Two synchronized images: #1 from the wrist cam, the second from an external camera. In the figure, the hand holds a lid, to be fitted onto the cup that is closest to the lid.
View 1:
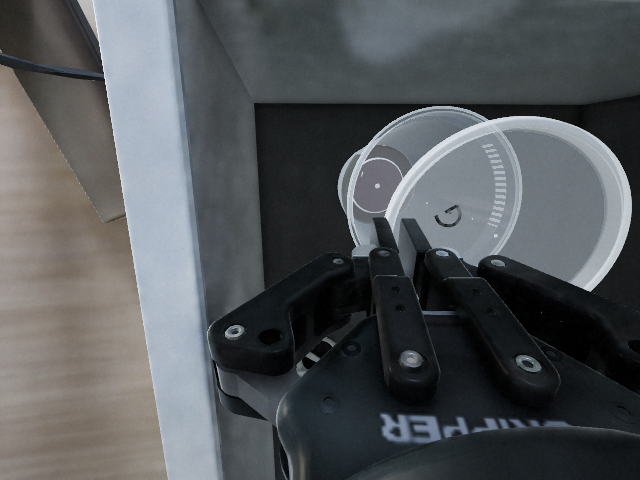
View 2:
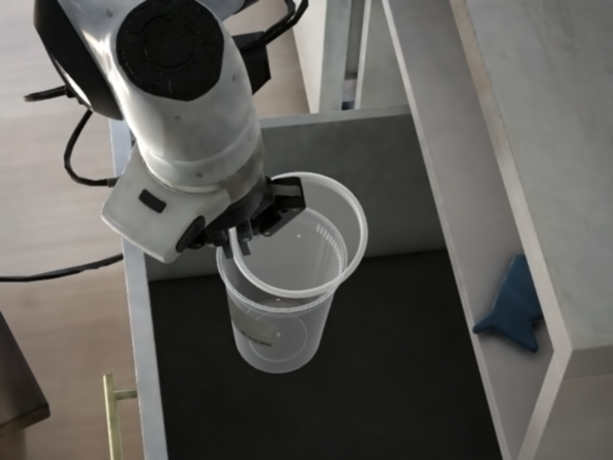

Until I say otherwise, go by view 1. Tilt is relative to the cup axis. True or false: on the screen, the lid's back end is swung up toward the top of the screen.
False

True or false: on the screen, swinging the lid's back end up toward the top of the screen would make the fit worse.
False

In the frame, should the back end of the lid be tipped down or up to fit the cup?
up

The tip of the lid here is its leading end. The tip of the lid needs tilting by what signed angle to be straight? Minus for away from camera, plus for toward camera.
+5°

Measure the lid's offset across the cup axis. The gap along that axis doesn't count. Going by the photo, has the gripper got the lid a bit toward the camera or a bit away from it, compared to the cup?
A bit away from the camera, 14.7 mm.

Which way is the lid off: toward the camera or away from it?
Away from the camera, 14.7 mm.

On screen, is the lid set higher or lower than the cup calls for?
lower
